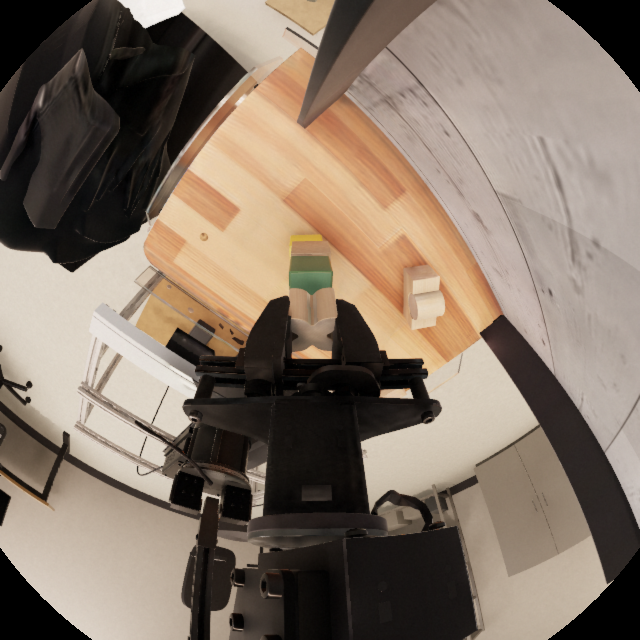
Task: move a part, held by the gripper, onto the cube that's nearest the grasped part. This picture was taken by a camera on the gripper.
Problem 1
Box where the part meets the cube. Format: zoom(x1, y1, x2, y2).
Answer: zoom(270, 230, 420, 380)
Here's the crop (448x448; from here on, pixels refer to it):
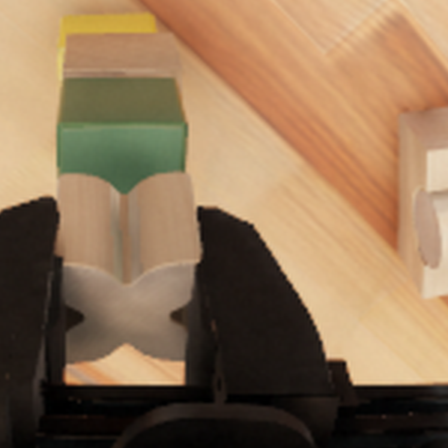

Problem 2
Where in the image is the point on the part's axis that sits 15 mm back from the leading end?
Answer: (125, 278)

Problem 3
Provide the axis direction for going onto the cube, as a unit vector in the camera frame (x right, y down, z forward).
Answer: [-0.06, -0.58, 0.82]

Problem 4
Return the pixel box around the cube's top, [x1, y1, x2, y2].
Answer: [55, 123, 189, 238]

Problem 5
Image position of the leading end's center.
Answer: (123, 223)

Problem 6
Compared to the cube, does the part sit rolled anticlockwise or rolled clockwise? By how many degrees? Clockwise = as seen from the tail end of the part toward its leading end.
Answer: 1° anticlockwise

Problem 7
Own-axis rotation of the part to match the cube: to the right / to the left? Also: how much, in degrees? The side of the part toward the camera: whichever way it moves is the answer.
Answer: 1° right

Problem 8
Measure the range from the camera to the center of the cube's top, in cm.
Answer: 18.0 cm

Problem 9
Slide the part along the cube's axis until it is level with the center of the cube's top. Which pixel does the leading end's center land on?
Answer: (119, 154)

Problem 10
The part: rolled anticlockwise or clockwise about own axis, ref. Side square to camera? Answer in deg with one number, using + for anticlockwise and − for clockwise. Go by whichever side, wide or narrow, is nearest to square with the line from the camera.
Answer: -1

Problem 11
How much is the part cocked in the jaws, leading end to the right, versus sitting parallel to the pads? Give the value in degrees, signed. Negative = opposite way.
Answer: -1

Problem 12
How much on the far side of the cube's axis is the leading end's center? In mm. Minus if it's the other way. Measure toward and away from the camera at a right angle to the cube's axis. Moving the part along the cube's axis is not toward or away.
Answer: -7.2

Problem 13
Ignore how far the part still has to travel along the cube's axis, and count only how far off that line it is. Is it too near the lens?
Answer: Yes

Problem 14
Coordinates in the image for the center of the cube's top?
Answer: (121, 182)

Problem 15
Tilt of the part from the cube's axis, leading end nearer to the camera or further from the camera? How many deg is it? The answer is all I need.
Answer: 8° nearer
